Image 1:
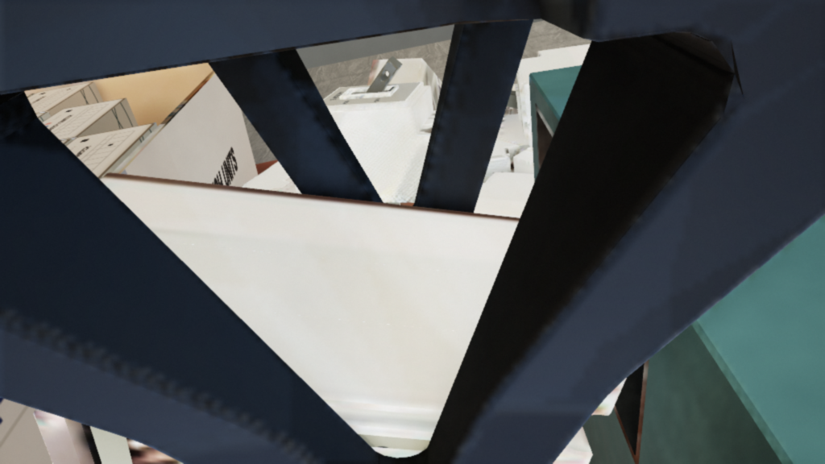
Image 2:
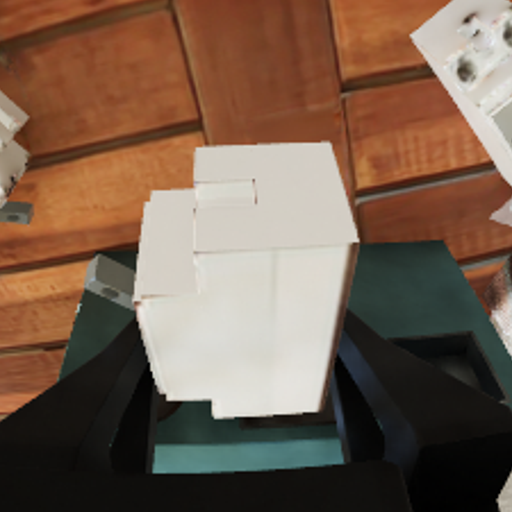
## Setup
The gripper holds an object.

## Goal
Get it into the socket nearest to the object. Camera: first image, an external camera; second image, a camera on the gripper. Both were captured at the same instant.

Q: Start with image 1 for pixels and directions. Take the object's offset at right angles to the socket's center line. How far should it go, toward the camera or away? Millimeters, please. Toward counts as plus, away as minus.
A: -8.3 mm

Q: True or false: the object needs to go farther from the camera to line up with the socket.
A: True

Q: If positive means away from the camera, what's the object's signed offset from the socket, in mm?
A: -8.3 mm

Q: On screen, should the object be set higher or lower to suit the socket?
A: higher

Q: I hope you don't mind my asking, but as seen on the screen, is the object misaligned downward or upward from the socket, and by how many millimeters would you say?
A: Downward, 5.5 mm

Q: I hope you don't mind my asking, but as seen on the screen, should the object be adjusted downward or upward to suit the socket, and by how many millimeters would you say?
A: Upward, 5.5 mm

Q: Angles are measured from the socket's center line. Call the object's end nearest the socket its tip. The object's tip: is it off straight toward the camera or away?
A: Away, by 12°.

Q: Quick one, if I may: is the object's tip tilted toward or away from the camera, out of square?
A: Away

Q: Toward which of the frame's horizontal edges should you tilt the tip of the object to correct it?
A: Toward the top edge
